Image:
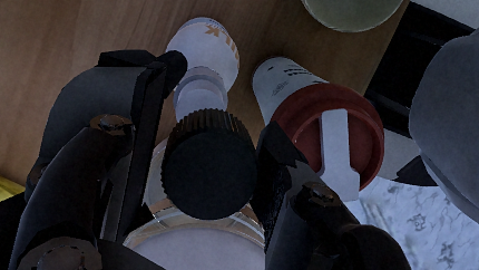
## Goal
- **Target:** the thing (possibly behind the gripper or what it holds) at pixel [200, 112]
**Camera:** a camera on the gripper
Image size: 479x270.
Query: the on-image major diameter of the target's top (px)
49
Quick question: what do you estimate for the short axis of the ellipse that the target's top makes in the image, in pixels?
47
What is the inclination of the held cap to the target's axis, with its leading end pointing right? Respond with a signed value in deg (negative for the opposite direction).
-1
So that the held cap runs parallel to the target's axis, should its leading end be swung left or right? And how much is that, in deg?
1° right
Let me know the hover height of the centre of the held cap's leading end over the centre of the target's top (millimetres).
51
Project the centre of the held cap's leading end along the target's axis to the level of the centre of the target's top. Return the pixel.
(207, 101)
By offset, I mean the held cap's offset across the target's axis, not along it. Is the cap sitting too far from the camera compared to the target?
No
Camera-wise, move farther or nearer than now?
Farther
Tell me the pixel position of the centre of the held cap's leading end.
(209, 149)
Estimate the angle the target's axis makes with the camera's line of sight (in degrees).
22
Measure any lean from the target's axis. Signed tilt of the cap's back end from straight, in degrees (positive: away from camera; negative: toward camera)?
-4°
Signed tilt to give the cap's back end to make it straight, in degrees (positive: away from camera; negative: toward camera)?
+4°
